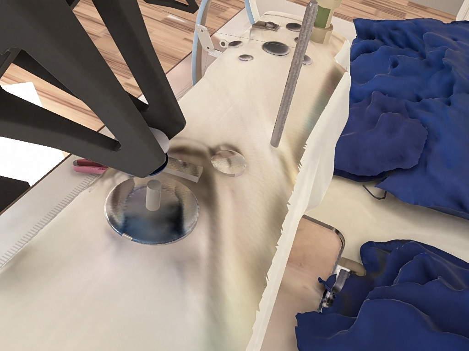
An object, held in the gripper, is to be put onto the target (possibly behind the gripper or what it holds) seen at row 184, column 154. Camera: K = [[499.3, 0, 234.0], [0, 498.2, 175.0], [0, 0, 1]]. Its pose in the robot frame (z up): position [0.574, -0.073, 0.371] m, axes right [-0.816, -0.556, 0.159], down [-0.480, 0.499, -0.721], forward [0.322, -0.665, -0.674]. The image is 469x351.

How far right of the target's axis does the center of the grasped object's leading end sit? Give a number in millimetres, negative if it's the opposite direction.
-5.6
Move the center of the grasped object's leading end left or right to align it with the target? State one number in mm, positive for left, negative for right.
-5.6
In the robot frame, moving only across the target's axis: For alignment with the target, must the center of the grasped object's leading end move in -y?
no
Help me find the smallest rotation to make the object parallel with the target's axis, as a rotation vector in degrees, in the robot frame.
[0, 0, 0]
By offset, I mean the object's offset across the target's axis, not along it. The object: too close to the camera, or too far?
Too far
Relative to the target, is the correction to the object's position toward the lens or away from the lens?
Toward the lens
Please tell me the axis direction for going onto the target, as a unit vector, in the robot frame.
[0.00, 0.00, -1.00]
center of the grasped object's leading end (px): (141, 158)
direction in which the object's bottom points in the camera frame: [-0.16, 0.72, 0.67]
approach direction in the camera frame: [-0.16, 0.72, 0.67]
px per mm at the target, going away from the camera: 1.8
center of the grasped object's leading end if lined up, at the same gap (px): (154, 178)
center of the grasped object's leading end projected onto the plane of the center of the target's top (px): (140, 165)
